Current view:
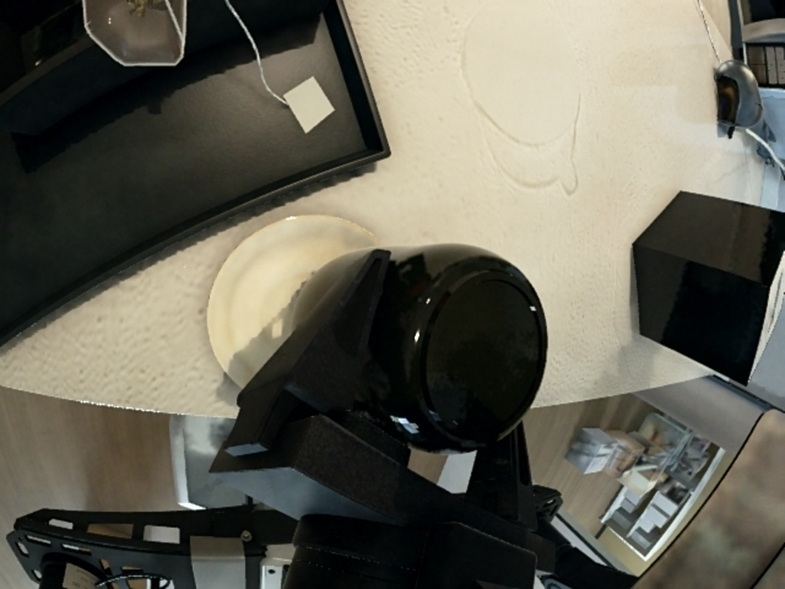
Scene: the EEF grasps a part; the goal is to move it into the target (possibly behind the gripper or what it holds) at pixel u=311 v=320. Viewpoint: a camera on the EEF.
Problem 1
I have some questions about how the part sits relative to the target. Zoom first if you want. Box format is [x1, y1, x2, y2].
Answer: [140, 130, 580, 570]
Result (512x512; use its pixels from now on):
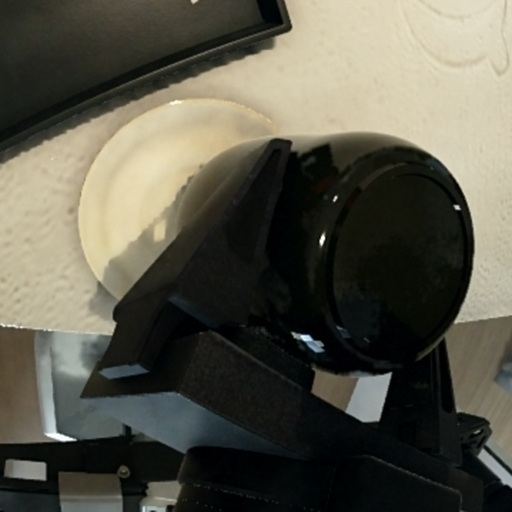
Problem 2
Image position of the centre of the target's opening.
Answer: (199, 221)
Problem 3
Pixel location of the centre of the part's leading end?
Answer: (267, 236)
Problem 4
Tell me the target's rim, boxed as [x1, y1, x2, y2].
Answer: [85, 106, 303, 317]
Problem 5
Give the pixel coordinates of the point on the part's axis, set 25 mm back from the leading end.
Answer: (294, 241)
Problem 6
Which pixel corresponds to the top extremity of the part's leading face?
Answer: (252, 140)
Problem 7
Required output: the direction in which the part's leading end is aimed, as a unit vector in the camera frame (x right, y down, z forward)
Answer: [-0.50, 0.00, 0.87]
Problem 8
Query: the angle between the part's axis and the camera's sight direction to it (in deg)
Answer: 27°
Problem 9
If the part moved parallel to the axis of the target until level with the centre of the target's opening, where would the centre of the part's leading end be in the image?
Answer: (255, 222)
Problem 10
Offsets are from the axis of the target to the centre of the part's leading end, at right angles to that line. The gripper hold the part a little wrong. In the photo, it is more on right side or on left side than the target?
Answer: Right side
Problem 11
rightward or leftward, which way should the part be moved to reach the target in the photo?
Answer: leftward
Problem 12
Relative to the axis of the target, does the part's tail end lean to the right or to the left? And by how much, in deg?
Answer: Right, 8°
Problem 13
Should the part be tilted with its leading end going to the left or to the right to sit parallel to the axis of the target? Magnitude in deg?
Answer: Right, 8°
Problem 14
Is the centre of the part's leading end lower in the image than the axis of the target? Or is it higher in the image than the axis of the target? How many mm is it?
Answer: Lower, 4.8 mm
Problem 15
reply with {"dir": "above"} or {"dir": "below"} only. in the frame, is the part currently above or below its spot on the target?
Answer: {"dir": "below"}
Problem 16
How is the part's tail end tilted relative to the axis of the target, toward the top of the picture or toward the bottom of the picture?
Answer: Up
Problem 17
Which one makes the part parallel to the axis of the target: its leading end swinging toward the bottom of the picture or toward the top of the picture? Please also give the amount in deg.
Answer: Up, 17°
